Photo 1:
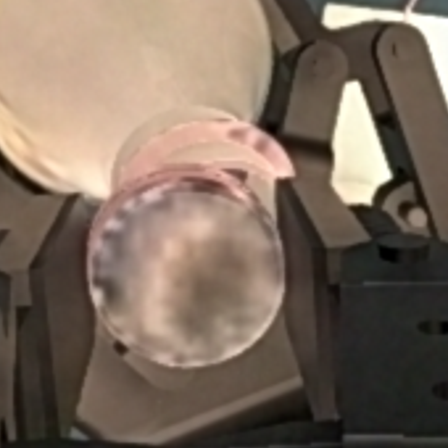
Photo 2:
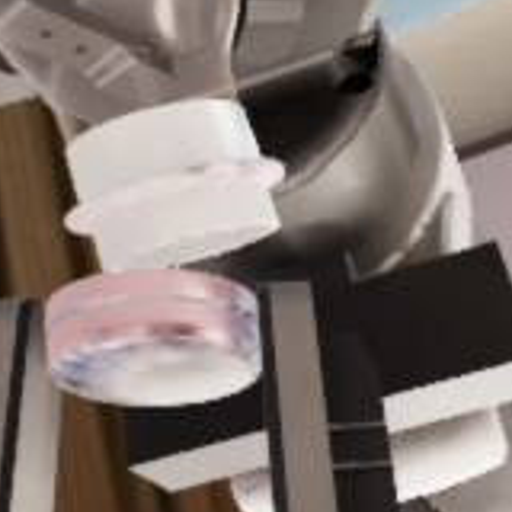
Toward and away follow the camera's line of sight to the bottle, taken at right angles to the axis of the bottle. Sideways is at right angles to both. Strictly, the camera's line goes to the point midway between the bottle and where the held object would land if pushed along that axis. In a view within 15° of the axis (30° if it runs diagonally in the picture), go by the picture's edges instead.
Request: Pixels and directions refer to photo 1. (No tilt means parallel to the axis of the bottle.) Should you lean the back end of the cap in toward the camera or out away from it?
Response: away

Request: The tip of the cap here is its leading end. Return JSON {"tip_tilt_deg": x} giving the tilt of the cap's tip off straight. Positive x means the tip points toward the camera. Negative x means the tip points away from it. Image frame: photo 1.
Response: {"tip_tilt_deg": -20}

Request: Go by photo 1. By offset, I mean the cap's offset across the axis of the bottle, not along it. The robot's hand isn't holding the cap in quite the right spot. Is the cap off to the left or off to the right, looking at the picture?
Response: It's off to the left.

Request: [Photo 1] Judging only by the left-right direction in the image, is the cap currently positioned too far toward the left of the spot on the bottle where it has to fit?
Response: Yes

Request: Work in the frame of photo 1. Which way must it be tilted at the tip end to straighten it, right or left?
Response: left

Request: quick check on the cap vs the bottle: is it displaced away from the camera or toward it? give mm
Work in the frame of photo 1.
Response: toward the camera, 3 mm

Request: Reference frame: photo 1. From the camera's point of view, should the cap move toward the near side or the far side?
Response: Toward the far side.

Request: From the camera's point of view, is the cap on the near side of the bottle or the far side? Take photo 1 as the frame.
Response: The near side.
